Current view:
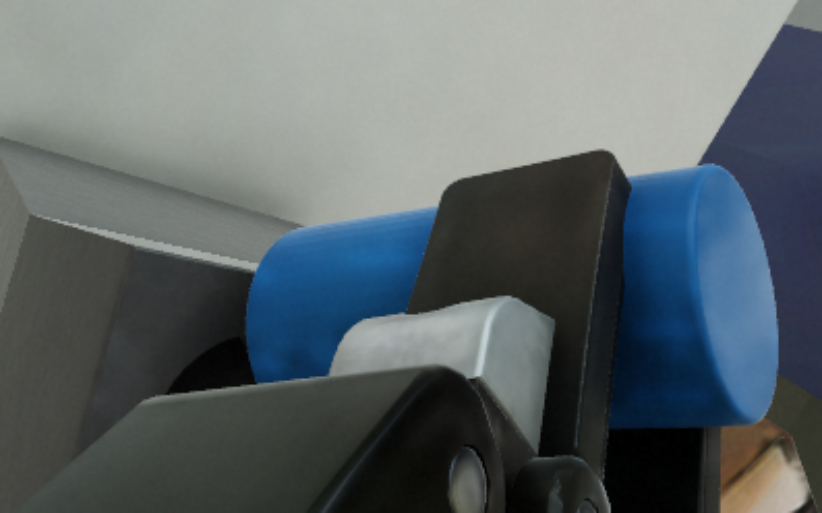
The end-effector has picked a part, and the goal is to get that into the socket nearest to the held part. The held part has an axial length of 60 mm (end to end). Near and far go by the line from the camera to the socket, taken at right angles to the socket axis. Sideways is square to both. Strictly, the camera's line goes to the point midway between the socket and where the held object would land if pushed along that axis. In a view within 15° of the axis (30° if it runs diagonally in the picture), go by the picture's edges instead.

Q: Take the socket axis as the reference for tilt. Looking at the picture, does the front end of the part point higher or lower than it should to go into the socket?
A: lower

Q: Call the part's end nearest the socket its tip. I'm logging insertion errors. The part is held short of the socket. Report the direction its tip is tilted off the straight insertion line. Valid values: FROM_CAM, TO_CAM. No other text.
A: TO_CAM

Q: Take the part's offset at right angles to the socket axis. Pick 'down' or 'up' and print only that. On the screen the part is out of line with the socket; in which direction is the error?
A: up
